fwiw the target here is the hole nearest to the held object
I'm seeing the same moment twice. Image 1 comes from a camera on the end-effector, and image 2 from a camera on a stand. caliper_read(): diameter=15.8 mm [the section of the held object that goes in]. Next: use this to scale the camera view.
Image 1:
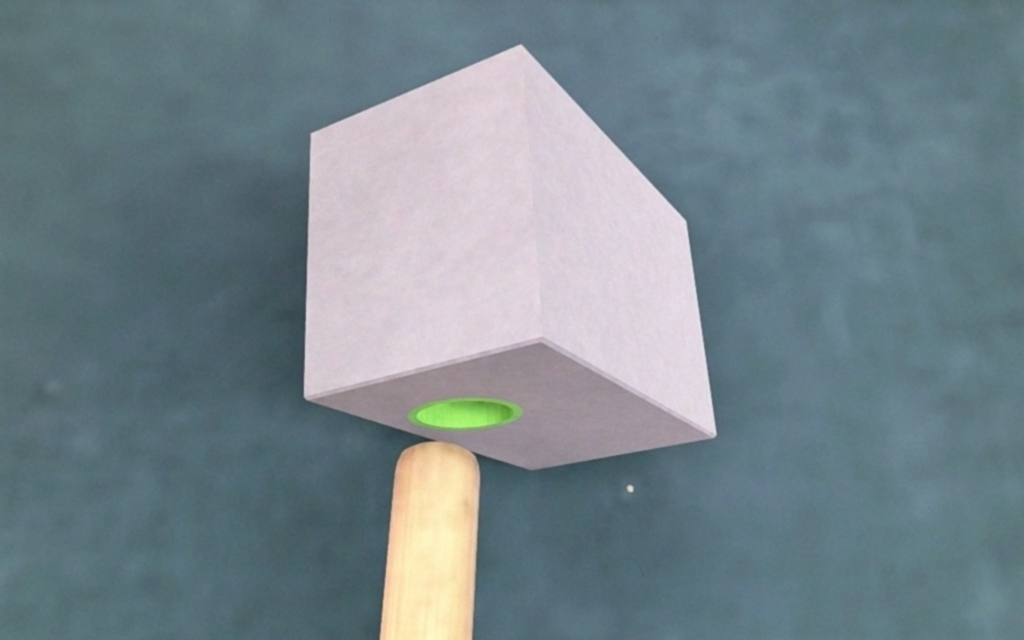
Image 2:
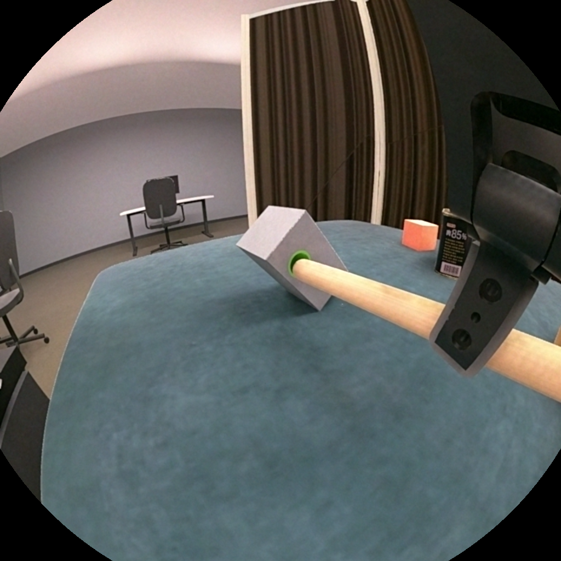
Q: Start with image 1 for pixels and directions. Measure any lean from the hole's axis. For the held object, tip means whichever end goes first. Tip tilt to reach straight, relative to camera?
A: 9° toward the camera.
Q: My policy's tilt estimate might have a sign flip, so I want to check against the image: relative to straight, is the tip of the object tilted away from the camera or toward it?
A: The tip is tilted away from the camera.
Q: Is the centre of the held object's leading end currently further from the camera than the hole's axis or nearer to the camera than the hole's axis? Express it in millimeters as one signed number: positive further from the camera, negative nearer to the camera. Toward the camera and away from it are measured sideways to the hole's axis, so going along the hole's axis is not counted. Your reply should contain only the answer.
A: -0.5
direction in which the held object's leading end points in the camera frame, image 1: [0.03, -0.86, 0.50]
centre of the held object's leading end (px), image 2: [300, 268]
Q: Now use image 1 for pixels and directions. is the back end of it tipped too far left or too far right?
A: left
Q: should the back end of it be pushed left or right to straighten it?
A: right
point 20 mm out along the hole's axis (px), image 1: [469, 521]
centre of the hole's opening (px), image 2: [300, 264]
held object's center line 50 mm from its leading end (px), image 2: [345, 285]
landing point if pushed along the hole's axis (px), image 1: [438, 415]
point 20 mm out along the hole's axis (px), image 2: [317, 272]
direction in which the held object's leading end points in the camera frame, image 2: [-0.43, -0.22, 0.87]
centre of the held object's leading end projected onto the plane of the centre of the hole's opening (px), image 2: [294, 266]
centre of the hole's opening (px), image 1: [465, 414]
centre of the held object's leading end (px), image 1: [439, 450]
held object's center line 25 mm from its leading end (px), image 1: [428, 586]
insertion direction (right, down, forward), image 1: [-0.06, -0.93, 0.36]
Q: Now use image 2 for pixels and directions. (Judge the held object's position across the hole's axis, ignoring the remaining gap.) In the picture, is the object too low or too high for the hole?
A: It's too low in the picture.
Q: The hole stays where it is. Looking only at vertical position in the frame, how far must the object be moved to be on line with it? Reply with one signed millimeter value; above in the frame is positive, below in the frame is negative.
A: +2.8 mm
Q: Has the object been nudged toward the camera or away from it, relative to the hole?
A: Toward it
